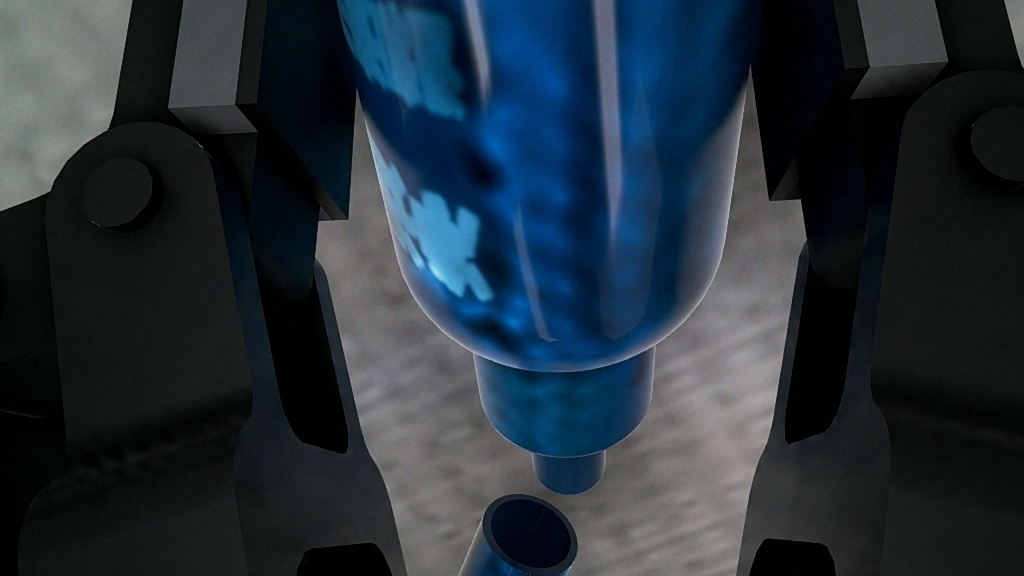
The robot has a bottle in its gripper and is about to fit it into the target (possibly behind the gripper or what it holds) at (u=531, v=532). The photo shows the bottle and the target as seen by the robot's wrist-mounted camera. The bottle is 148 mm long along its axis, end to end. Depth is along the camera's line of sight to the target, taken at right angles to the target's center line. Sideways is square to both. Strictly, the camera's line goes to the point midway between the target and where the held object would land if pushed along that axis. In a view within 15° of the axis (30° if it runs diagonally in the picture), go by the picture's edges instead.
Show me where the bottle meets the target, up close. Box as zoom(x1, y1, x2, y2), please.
zoom(390, 196, 770, 576)
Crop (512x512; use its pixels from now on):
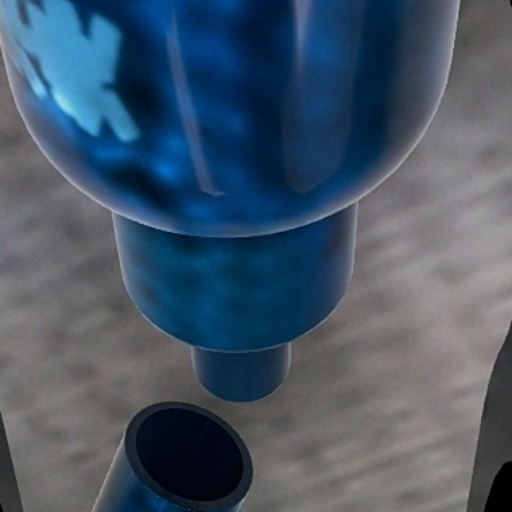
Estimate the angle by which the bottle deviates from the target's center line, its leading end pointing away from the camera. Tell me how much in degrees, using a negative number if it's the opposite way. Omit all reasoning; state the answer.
+19
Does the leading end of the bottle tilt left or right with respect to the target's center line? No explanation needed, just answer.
right
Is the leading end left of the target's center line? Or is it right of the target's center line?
right
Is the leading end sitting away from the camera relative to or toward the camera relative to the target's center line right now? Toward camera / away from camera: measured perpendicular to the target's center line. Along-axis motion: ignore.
away
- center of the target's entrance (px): (190, 452)
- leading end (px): (241, 363)
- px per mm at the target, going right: 7.6
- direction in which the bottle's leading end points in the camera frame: [0.08, 0.74, 0.67]
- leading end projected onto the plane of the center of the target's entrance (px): (202, 444)
